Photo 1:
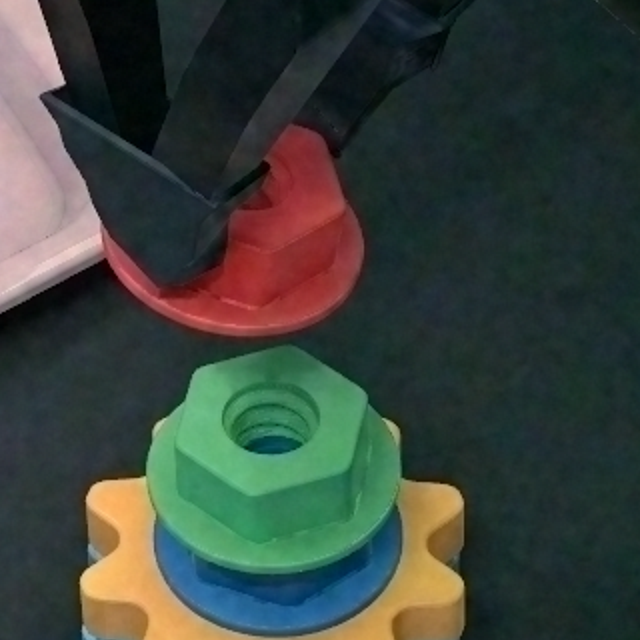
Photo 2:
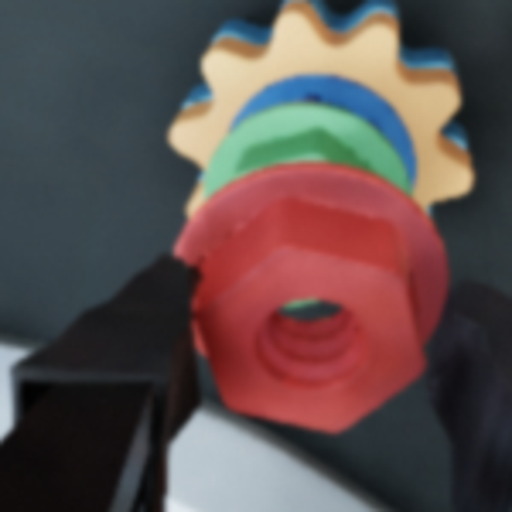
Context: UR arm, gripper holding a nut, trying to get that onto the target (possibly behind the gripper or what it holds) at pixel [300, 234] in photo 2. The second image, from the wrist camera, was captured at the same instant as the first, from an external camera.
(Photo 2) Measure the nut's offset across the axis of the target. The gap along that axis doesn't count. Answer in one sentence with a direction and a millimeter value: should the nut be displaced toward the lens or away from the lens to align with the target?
It should be displaced 8.3 mm away from the lens.

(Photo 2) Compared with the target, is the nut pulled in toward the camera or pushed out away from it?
Pulled in

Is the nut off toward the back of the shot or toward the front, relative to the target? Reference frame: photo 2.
Toward the front

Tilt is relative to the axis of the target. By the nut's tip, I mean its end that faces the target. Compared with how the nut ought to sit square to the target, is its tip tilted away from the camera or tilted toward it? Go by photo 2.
Toward it

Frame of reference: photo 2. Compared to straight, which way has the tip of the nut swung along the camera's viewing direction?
Toward the camera

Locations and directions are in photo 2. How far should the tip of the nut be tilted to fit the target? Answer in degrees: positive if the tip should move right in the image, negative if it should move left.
+8°

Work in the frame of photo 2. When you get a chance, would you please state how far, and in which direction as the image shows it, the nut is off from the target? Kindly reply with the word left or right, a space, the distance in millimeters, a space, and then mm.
right 2.2 mm
